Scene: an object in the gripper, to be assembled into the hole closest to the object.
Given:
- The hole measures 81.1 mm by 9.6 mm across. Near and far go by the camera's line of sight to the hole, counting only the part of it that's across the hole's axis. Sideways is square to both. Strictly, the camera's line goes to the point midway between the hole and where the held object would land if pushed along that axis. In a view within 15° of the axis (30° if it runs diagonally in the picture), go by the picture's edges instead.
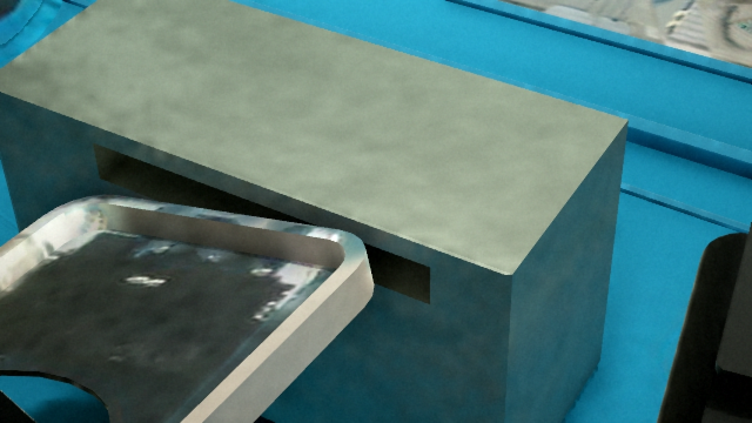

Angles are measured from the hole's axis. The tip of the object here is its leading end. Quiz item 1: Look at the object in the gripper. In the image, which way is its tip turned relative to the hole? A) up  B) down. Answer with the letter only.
B
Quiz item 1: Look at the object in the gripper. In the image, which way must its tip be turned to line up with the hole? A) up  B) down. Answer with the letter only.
A
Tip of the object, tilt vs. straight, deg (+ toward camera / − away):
-2°
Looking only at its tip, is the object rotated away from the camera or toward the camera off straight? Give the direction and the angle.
Away from the camera, 2°
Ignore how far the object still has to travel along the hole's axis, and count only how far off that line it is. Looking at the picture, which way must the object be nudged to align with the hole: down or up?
Down
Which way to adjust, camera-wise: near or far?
Near.
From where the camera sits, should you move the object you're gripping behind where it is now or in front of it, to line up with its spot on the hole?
In front
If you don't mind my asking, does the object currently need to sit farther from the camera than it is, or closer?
closer
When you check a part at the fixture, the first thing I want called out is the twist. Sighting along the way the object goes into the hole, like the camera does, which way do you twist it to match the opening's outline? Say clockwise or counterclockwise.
clockwise
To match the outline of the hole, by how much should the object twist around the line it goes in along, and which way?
Clockwise, 14°.
